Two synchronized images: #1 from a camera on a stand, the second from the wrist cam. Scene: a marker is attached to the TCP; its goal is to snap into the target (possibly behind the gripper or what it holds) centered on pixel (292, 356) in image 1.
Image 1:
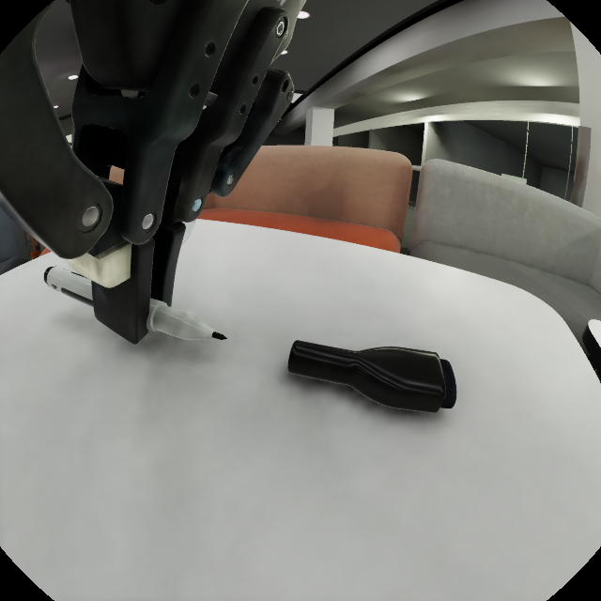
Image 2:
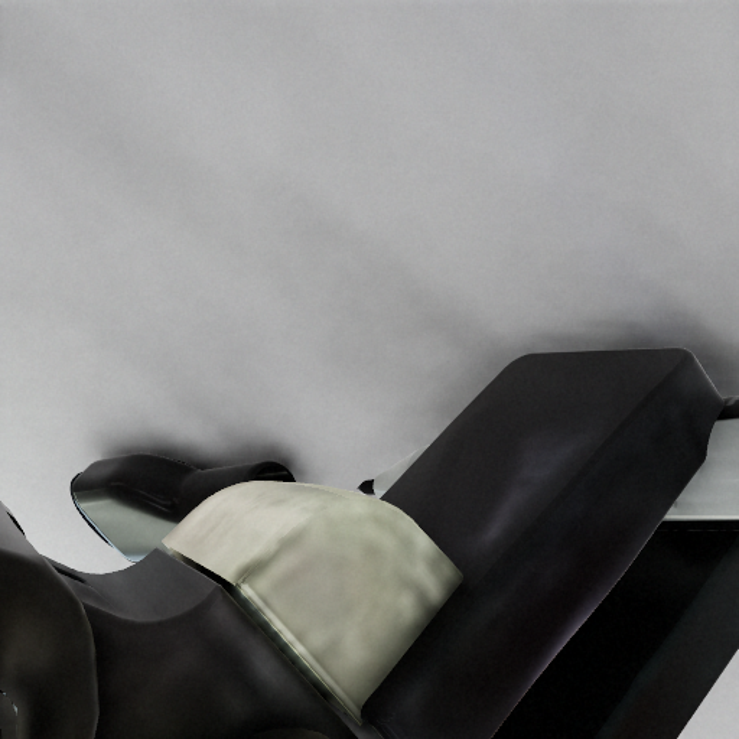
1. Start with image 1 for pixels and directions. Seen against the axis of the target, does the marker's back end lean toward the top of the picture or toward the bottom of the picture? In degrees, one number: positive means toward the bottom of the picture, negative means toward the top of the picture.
-2
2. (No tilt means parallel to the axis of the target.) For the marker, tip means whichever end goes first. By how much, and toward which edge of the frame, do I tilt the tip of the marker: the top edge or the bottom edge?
2° toward the top edge
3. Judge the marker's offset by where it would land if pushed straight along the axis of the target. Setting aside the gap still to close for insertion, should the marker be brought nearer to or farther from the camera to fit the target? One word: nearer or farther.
farther
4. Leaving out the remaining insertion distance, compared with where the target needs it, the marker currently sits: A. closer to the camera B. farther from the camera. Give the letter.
A
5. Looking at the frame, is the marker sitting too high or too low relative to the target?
Too high
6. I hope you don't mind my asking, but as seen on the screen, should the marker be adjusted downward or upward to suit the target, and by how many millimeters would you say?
Downward, 0.7 mm
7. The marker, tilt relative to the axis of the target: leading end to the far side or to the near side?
Far side
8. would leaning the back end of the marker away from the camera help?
yes
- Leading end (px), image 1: (227, 338)
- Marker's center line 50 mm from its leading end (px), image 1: (112, 300)
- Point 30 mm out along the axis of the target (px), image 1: (205, 335)
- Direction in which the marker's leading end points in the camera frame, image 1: [0.97, 0.23, -0.10]
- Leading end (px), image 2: (356, 488)
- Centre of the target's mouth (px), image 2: (273, 495)
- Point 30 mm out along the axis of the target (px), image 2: (435, 478)
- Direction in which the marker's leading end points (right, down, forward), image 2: [-0.63, 0.15, 0.76]
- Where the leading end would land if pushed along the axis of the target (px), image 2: (255, 498)
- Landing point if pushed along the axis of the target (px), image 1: (290, 353)
